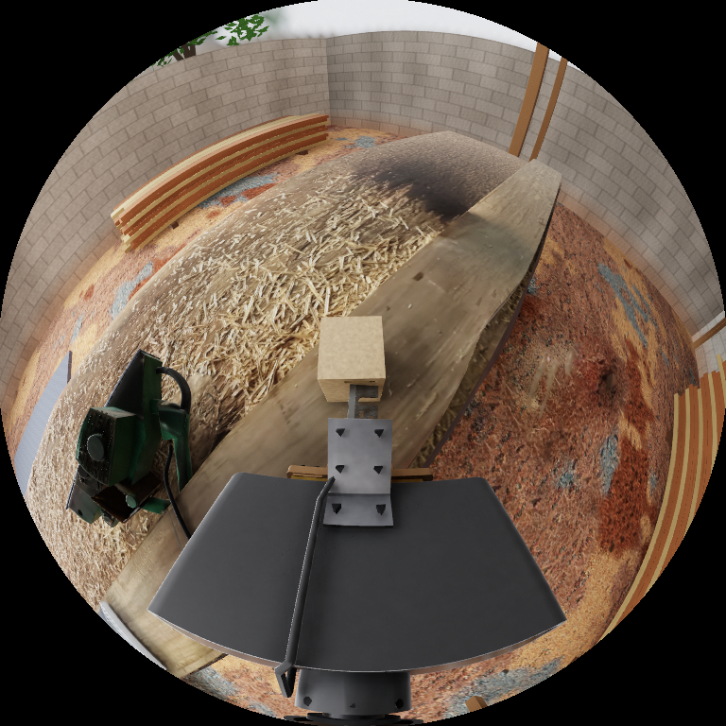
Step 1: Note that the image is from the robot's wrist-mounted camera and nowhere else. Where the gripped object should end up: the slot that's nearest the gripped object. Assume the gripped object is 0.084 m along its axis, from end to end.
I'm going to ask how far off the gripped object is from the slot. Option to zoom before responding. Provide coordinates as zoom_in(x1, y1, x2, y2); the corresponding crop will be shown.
zoom_in(320, 350, 420, 450)
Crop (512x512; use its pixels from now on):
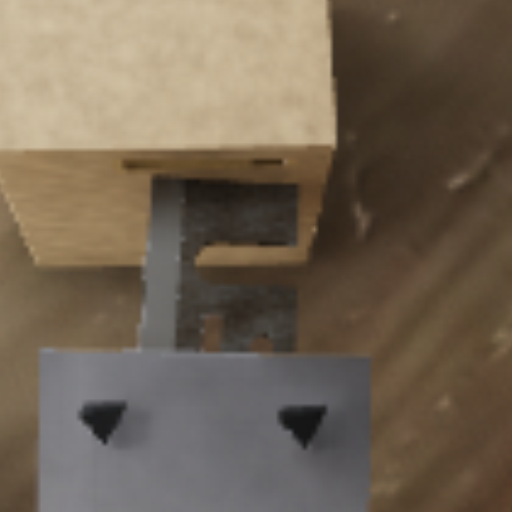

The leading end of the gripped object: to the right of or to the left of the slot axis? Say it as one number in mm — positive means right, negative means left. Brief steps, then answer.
Leading end at x=225, y=181, slot at x=204, y=164
Gap along the axis ≈ 2.4 mm
Pushed straight in, it lands at x=225, y=168
Its miss has a component of 20.9 px right
Scale that way ≈ 6.02 px/mm
Offset = 20.9 / 6.02 = 3.5 mm
=> 3.5

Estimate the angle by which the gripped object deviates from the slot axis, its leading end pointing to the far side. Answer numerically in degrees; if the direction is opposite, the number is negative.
3

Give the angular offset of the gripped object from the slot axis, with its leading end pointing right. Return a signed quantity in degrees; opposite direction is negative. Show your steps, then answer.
Leading end at x=225, y=181
20 mm back along its center line: x=219, y=295
If it were straight, that would be at x=228, y=297
The difference has a component of 8.5 px left
At about 6.22 px/mm, that's 8.5 / 6.22 = 1.4 mm
Its tail end leans asin(1.4 / 20) = 4° that way, so its leading end points right
=> 4

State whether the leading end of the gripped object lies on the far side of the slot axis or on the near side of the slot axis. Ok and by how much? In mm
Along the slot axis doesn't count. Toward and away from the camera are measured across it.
Hard to tell from this view: probably between 6.0 mm to the near side and 5.0 mm to the far side. A closer look or another angle would help.
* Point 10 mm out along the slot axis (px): x=205, y=221
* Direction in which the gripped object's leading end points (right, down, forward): [0.05, -0.89, 0.46]
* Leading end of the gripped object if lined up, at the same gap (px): x=204, y=178
